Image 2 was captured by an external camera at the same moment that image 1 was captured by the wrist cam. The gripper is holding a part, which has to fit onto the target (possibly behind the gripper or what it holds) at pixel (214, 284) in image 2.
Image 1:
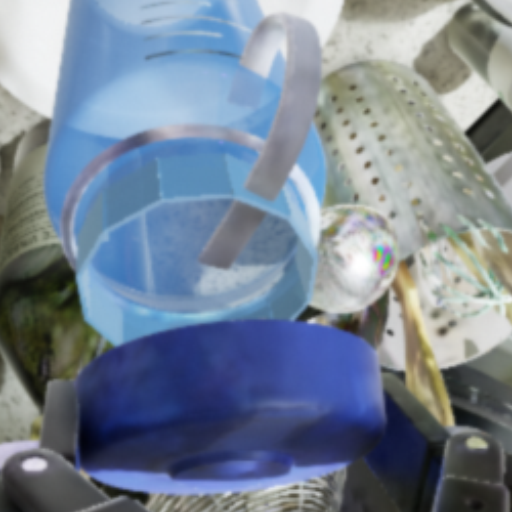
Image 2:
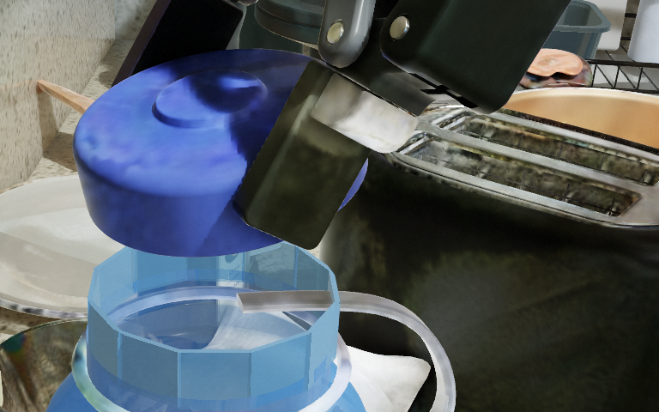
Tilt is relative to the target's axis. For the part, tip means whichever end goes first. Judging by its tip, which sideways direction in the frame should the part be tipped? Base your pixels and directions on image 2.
Left

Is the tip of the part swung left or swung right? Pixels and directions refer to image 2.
It's swung right.

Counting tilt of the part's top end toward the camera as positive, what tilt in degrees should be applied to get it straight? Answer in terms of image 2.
-6°

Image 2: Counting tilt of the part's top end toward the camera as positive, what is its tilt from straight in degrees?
6°

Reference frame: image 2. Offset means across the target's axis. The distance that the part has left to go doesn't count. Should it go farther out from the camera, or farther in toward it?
Farther out from the camera, 2.7 mm.

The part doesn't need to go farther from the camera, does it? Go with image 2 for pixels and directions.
Yes, it does.

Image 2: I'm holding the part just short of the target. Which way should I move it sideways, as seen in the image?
Left.

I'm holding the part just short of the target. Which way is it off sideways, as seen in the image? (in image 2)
Right.
